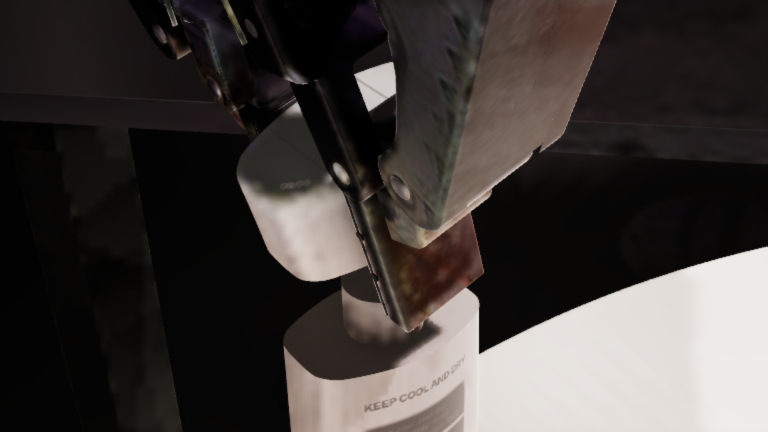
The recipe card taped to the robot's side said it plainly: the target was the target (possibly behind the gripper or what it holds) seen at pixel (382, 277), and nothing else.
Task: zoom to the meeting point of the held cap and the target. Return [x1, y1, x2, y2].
[220, 50, 530, 360]
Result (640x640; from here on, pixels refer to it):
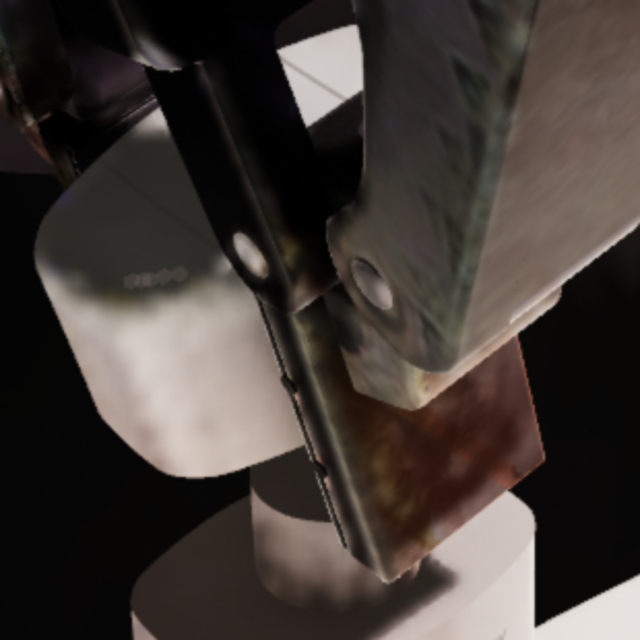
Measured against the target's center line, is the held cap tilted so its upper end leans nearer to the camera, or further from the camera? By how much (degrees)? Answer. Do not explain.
10 deg nearer
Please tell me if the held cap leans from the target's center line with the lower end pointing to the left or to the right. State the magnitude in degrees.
11 deg right
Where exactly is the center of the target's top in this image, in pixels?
(334, 470)
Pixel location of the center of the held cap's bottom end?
(312, 319)
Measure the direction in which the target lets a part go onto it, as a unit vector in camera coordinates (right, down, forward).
[0.03, 0.85, 0.52]
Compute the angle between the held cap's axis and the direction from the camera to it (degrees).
50
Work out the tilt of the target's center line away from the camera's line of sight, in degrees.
55
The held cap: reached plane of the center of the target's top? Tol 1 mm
No
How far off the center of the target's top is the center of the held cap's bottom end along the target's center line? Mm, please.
19 mm
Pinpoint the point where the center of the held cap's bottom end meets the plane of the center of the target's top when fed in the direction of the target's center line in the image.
(318, 475)
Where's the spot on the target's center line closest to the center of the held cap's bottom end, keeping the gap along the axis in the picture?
(329, 314)
